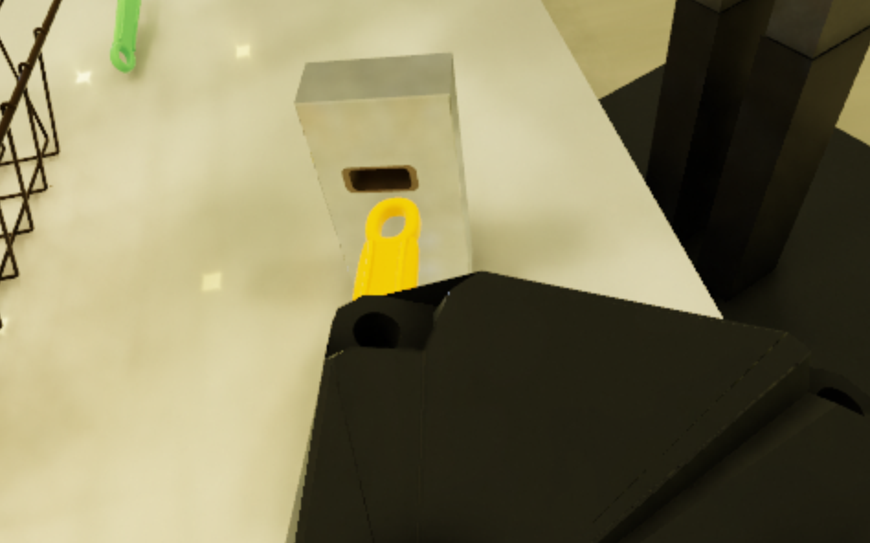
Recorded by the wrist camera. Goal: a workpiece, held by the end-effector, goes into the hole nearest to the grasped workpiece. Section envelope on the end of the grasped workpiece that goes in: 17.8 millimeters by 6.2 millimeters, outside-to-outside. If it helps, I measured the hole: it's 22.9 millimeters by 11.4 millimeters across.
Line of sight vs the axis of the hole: 47°
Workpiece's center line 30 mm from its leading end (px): (388, 267)
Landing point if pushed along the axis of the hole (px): (401, 156)
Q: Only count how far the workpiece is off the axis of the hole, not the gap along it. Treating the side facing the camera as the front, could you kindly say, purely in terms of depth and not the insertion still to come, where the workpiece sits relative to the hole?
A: In front of it
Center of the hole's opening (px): (380, 179)
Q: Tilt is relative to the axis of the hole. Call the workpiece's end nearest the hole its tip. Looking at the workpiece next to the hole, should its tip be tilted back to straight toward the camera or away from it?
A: Its tip should be tilted back toward the camera.
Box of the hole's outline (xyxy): [349, 168, 411, 190]
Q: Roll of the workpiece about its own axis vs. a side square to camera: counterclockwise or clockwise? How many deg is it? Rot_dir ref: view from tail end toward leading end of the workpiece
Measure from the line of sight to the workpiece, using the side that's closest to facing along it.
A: Counterclockwise, 17°
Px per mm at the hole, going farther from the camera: 1.8
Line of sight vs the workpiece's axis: 42°
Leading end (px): (396, 202)
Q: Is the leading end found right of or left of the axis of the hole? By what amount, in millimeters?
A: Right, 7 mm
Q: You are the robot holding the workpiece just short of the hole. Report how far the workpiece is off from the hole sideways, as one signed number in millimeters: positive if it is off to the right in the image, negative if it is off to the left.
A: +7 mm
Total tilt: 7°
